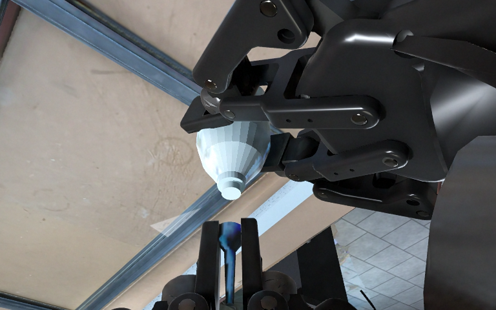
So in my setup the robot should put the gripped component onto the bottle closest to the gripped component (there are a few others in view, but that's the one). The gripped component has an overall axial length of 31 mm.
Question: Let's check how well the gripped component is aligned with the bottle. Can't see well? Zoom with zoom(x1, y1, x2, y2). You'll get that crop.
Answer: zoom(120, 140, 290, 310)
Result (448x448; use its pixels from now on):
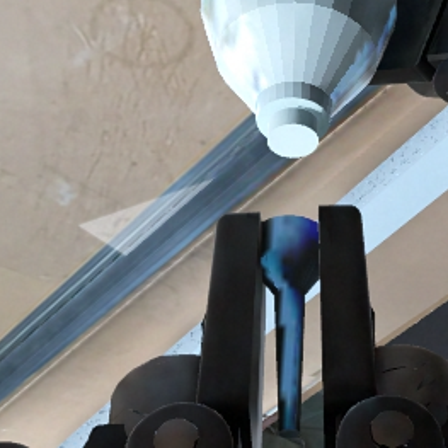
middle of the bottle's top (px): (292, 141)
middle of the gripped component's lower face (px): (289, 239)
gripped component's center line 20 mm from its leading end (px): (287, 355)
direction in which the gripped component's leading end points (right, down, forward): [-0.02, -0.70, 0.72]
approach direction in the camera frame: [-0.02, -0.68, 0.73]
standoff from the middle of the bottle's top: 19.0 mm
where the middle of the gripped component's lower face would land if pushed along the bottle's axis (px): (291, 148)
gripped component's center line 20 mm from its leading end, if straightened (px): (287, 353)
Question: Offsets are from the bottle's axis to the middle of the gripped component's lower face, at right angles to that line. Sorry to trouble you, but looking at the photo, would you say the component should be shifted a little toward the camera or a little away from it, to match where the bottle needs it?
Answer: toward
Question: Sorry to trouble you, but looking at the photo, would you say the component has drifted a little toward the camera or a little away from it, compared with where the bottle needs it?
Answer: away
